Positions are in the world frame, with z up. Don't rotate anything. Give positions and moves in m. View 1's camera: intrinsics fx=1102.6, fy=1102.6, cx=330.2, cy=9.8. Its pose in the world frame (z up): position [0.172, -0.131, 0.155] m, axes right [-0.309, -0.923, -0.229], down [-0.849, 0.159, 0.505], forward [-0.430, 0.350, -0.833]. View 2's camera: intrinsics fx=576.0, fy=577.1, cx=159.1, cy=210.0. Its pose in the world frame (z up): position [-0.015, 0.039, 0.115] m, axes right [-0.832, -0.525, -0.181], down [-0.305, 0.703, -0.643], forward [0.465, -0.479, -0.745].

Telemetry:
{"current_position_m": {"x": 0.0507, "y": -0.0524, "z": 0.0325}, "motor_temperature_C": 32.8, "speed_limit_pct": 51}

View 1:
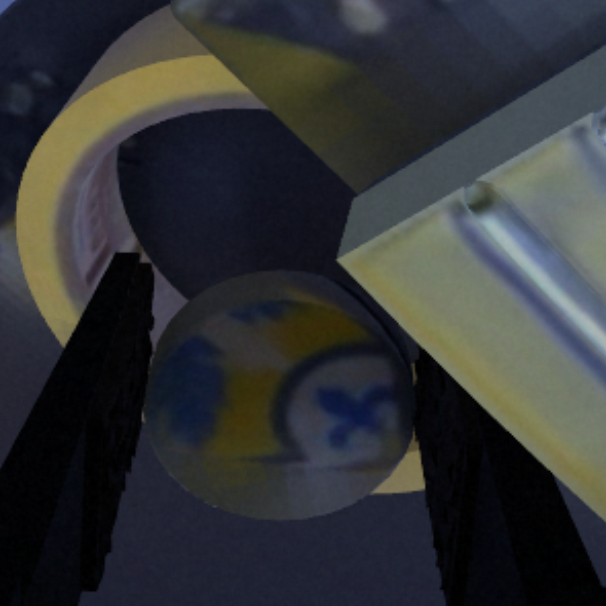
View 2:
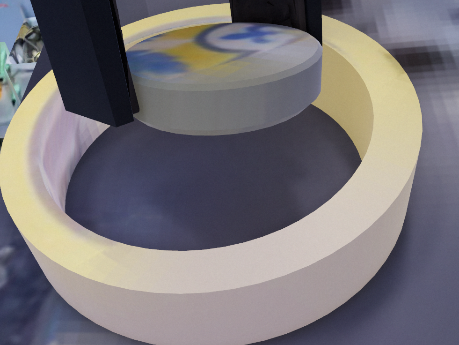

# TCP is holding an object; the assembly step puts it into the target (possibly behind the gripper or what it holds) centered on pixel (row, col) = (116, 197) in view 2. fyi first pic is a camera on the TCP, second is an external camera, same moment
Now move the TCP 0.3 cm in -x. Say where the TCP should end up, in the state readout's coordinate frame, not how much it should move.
{"x": 0.0477, "y": -0.0524, "z": 0.0325}
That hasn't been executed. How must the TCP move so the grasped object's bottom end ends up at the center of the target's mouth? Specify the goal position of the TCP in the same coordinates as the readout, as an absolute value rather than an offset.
{"x": 0.0586, "y": -0.0537, "z": 0.0235}
